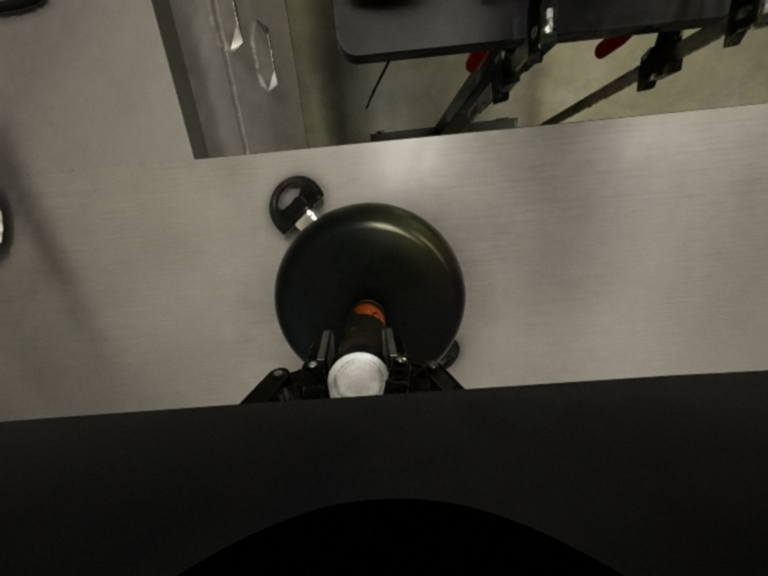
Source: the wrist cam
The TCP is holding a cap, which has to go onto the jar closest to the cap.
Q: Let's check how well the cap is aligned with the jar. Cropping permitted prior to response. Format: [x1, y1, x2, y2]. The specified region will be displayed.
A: [270, 290, 410, 430]
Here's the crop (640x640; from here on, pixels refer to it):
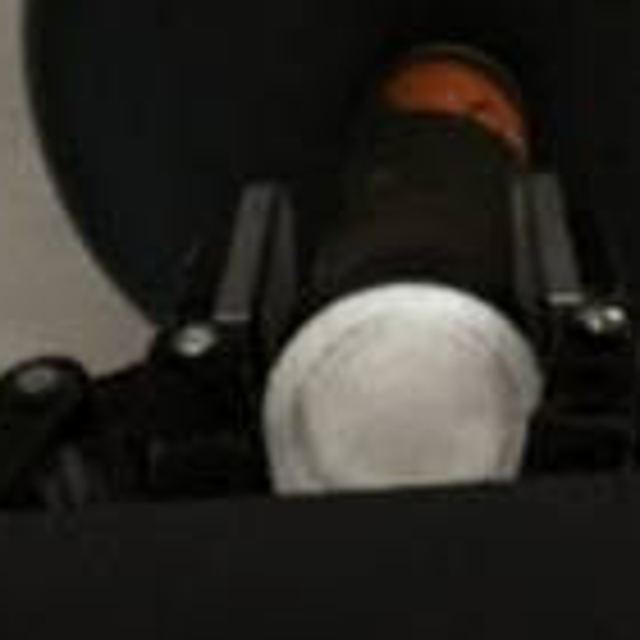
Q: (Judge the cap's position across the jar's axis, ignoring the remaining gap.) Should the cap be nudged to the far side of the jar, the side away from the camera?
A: Yes
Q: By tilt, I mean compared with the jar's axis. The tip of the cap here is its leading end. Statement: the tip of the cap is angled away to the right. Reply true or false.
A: false
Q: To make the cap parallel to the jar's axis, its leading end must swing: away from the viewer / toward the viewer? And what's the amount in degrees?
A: toward, 5.5°
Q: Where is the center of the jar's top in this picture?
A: (419,315)
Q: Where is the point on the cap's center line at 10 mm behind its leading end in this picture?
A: (406,407)
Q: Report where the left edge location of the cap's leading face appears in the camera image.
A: (272,362)
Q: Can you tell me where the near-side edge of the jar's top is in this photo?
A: (431,215)
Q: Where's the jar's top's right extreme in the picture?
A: (531,327)
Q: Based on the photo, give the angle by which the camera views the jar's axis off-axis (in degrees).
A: 32.6°
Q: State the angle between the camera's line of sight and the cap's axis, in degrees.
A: 29.7°
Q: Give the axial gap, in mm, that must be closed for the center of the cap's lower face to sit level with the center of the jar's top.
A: 31.5 mm
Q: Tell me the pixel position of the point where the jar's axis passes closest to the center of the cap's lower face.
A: (406,428)
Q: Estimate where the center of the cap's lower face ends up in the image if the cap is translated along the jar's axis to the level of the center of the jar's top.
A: (419,264)
